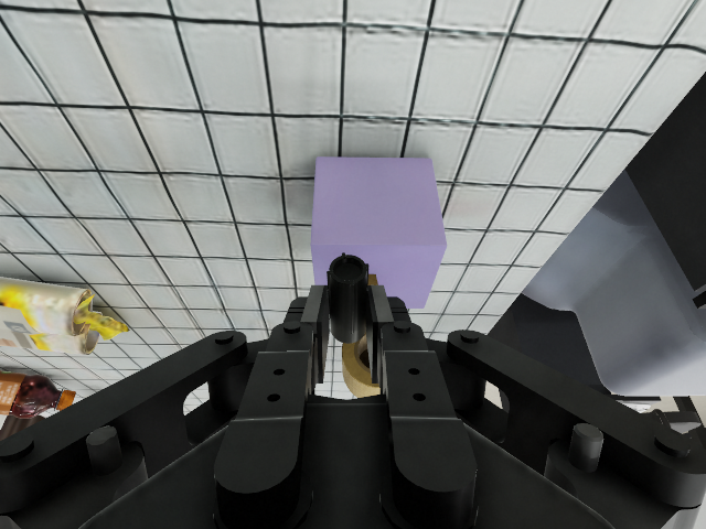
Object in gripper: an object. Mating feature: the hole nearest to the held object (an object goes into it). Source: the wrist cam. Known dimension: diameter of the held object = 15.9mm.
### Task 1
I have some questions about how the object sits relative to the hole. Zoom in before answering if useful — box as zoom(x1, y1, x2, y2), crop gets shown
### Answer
zoom(250, 250, 450, 450)
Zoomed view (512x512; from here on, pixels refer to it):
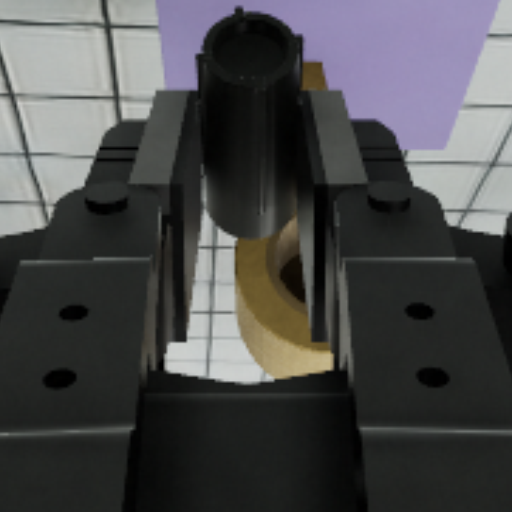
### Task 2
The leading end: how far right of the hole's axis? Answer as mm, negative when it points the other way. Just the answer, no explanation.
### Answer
-15.3
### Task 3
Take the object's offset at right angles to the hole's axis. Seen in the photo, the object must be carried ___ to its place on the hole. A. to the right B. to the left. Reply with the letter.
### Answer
A
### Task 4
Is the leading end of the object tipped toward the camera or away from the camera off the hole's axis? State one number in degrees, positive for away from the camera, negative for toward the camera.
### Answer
-5
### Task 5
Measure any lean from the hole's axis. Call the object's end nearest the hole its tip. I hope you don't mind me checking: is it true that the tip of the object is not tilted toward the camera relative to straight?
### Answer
No
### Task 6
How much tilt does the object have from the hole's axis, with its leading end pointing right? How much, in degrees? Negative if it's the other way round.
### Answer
1
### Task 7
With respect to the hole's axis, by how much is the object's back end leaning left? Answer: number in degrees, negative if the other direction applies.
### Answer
1
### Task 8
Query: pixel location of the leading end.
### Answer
(251, 198)
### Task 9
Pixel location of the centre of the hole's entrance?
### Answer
(330, 257)
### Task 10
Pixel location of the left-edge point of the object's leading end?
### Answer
(205, 194)
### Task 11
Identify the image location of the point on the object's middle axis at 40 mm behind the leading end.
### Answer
(250, 55)
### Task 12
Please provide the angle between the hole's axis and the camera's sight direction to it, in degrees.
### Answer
22 degrees
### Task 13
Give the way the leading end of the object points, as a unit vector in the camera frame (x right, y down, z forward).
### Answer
[-0.01, 0.63, 0.78]
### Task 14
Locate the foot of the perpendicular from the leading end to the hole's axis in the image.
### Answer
(340, 201)
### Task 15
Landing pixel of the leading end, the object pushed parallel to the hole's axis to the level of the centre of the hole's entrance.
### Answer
(250, 255)
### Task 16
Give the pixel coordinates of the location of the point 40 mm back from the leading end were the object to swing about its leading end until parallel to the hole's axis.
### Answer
(251, 75)
